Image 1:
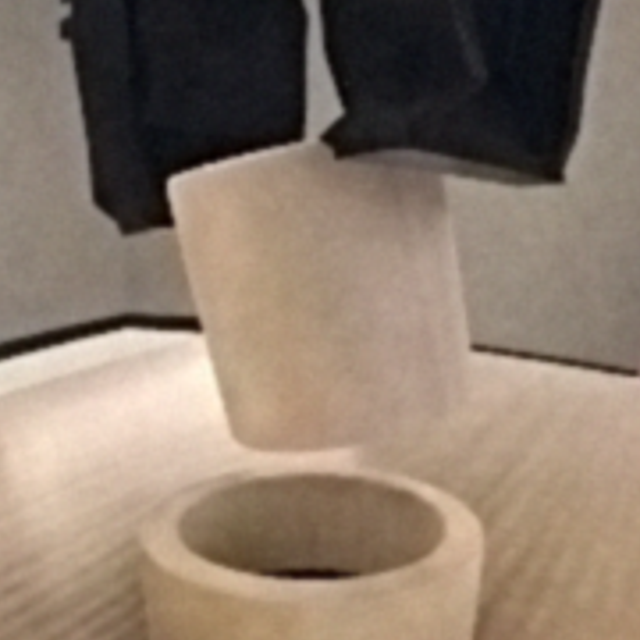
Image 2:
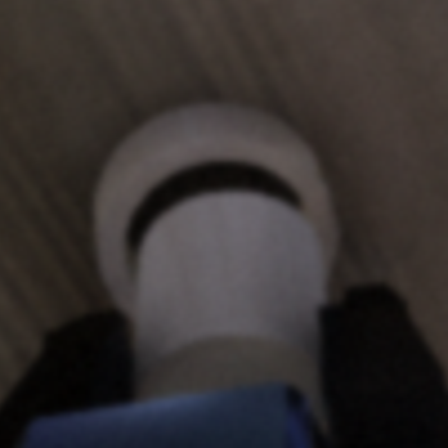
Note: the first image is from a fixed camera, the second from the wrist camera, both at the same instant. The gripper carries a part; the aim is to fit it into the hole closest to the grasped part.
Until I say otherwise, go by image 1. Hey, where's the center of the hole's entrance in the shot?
[312, 517]
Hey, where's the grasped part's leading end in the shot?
[351, 402]
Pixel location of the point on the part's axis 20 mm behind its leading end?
[316, 235]
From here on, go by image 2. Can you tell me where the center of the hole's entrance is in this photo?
[220, 246]
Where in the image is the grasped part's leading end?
[231, 258]
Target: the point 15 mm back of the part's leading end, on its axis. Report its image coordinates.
[233, 326]
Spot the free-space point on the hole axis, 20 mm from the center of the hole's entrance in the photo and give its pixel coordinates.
[234, 307]
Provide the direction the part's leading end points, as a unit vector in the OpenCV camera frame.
[-0.13, -0.63, 0.77]
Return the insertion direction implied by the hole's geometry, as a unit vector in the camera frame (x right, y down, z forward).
[-0.23, -0.43, 0.87]
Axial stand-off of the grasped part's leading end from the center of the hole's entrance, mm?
13.4 mm
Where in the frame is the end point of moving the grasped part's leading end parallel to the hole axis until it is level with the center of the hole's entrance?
[222, 220]
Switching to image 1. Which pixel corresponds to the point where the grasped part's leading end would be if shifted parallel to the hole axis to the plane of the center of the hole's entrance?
[347, 508]
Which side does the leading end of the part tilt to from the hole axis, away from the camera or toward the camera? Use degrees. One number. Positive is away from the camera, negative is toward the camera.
+4
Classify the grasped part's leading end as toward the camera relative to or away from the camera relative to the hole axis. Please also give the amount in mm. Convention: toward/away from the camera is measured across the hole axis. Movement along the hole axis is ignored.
Away, 2.9 mm
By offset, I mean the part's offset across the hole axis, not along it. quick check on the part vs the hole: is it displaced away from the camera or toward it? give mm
away from the camera, 2.9 mm
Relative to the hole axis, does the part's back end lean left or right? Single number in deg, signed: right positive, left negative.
-14
